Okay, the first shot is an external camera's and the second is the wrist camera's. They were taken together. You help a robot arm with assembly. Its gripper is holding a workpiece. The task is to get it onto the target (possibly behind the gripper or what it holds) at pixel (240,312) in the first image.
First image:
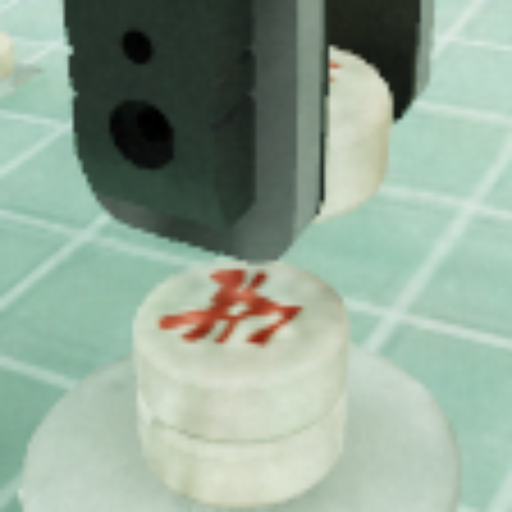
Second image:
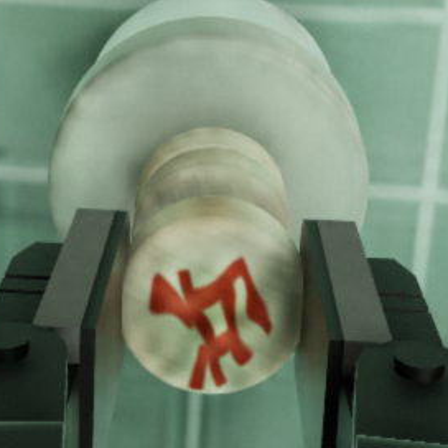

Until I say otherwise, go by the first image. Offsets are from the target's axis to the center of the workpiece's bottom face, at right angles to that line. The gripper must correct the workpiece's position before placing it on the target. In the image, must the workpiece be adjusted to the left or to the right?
To the left

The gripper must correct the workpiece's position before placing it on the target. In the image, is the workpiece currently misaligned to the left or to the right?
To the right

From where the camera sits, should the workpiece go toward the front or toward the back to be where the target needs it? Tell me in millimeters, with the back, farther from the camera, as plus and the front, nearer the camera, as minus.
+2.4 mm

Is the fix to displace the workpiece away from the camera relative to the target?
Yes

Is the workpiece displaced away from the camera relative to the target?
No

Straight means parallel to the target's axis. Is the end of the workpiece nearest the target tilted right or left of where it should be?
left

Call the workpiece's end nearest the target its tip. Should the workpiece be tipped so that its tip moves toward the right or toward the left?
Its tip should move toward the right.
